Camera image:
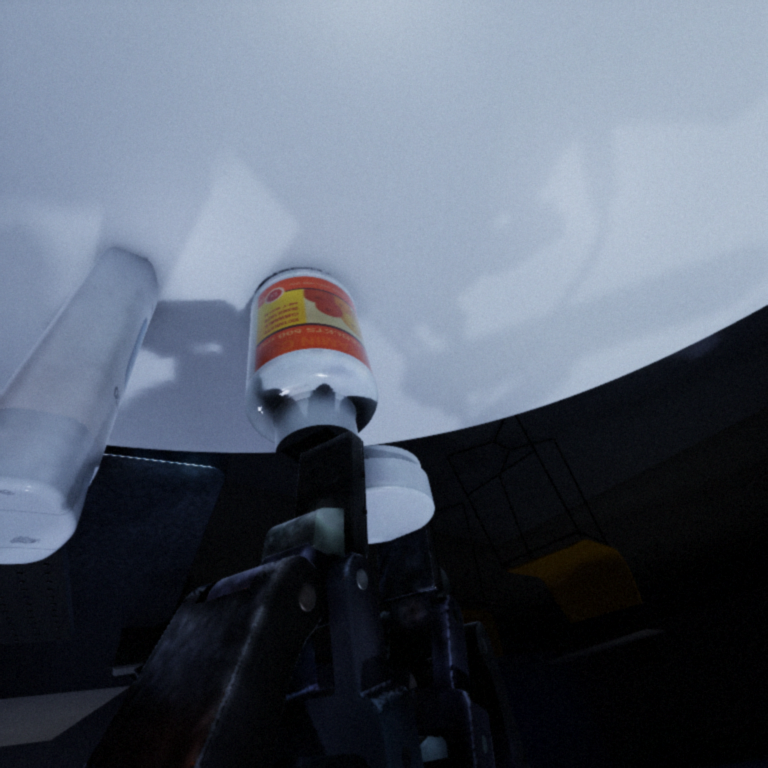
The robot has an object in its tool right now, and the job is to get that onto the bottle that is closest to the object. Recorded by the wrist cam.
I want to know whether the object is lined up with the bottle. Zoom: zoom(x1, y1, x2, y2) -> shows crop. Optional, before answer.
zoom(160, 350, 480, 670)
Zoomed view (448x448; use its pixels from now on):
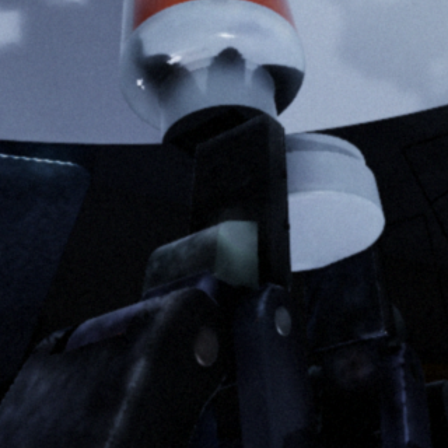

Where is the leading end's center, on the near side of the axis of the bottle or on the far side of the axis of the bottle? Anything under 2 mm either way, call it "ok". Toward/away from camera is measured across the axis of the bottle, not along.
ok

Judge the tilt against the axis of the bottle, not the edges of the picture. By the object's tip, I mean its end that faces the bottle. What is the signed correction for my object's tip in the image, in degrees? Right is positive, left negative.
-5°

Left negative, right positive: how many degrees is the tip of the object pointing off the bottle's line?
5°

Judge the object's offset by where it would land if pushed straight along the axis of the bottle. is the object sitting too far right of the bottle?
yes

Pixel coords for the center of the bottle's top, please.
[222, 141]

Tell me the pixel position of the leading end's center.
[295, 176]

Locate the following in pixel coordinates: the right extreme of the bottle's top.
[280, 131]

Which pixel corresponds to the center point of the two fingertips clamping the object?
[293, 168]

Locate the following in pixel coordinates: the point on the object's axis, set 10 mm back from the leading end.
[300, 211]

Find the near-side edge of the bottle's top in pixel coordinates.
[214, 105]

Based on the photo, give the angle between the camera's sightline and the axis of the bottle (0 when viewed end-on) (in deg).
55

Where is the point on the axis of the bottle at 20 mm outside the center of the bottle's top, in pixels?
[229, 208]

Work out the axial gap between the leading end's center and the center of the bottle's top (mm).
14.9

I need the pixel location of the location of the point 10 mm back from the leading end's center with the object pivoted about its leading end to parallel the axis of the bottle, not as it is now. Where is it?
[303, 211]

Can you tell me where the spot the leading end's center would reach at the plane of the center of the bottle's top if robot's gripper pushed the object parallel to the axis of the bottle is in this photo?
[286, 129]
